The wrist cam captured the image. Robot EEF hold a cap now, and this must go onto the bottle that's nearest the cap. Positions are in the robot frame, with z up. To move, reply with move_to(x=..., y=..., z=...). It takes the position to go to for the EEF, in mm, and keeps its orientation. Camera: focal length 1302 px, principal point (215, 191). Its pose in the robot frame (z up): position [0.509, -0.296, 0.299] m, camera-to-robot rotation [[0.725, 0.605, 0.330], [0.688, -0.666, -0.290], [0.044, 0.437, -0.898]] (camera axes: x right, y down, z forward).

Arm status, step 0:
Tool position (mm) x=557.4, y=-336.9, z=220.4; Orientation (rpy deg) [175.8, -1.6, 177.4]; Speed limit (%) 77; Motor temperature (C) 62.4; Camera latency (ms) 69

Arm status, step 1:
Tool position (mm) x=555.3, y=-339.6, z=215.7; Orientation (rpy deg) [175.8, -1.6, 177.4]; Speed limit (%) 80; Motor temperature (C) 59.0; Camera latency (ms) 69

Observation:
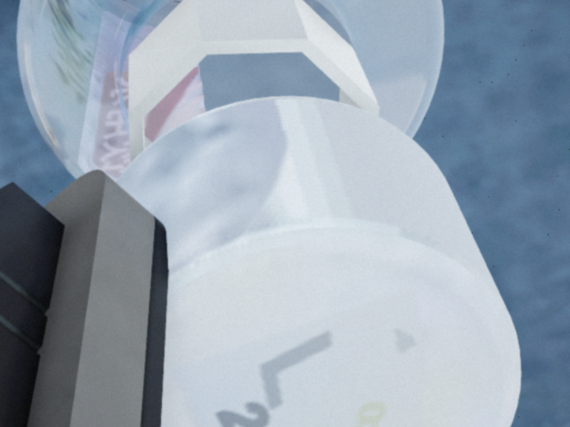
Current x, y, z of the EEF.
x=555.3, y=-339.6, z=215.7
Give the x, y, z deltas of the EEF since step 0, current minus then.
x=-2.1, y=-2.7, z=-4.7
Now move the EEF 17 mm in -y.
move_to(x=555.3, y=-356.6, z=215.7)
